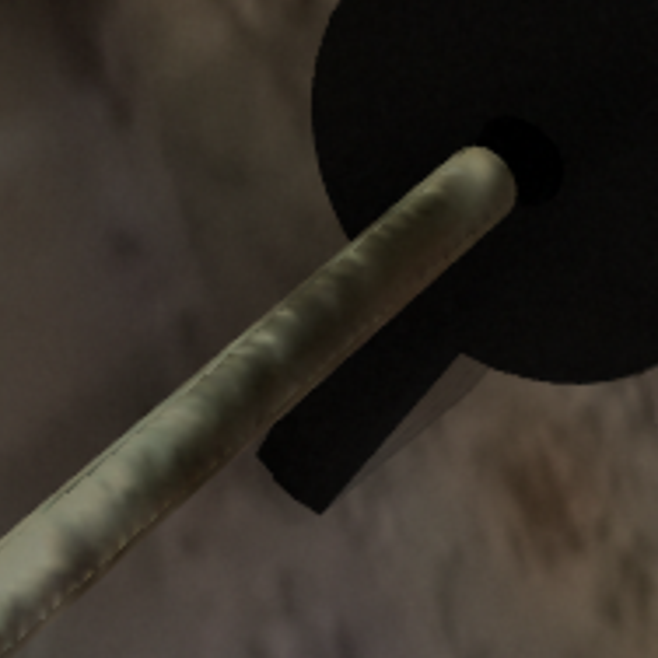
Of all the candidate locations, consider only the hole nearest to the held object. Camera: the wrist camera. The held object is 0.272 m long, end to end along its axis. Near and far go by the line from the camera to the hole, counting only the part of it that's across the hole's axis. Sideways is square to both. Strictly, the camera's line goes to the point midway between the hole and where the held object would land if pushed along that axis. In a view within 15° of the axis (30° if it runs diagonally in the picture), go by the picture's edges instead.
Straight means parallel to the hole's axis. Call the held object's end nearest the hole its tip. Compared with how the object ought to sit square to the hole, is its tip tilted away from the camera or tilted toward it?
Toward it

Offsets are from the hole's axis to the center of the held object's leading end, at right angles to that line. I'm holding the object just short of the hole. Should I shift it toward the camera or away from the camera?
I should shift it toward the camera.

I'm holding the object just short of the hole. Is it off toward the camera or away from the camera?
It's off away from the camera.
